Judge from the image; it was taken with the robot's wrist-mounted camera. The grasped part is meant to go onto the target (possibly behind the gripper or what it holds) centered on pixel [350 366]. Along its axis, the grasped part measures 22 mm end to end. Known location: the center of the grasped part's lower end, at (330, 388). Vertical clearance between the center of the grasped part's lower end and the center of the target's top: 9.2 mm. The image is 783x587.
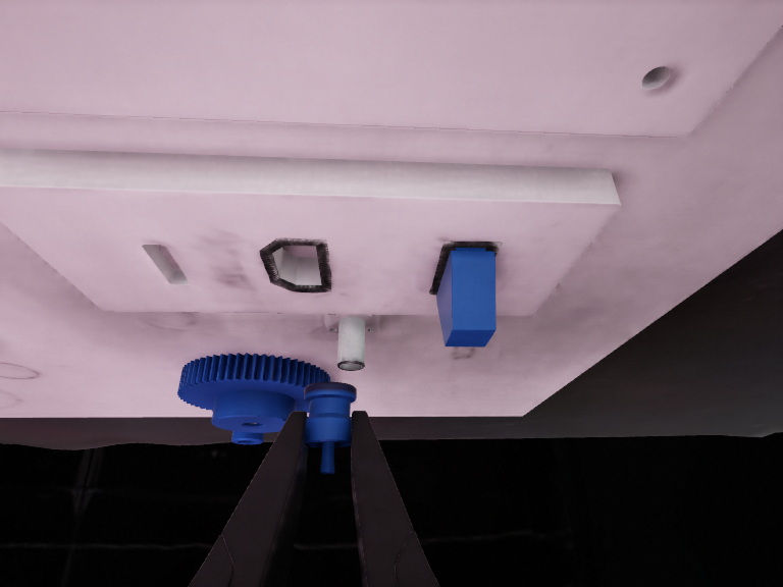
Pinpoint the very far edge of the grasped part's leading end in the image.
(330, 394)

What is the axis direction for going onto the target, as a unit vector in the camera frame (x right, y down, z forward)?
[-0.02, -0.88, 0.47]

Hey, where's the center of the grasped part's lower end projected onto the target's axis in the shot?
(350, 396)

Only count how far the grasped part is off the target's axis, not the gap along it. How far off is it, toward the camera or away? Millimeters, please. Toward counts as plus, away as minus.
+8.7 mm

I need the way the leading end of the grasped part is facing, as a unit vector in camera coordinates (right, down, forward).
[-0.02, -0.90, 0.43]
